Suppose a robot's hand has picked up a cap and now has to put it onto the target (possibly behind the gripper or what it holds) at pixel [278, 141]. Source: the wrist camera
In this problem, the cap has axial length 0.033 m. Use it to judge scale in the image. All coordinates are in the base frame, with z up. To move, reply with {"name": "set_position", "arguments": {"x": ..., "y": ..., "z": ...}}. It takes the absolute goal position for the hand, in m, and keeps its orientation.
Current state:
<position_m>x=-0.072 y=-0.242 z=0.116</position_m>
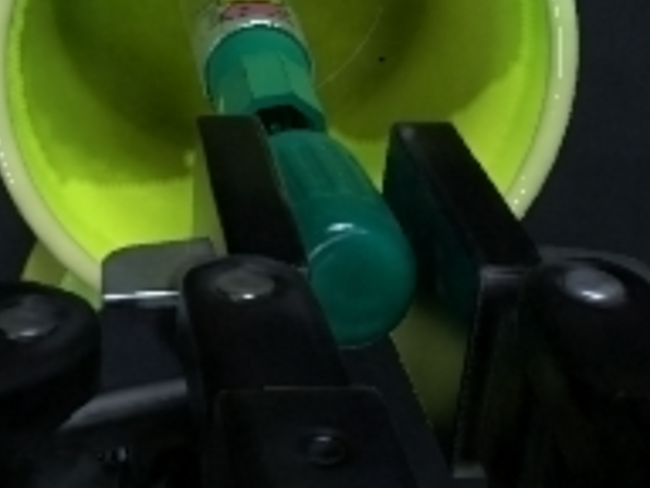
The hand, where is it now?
x=-0.072 y=-0.242 z=0.116
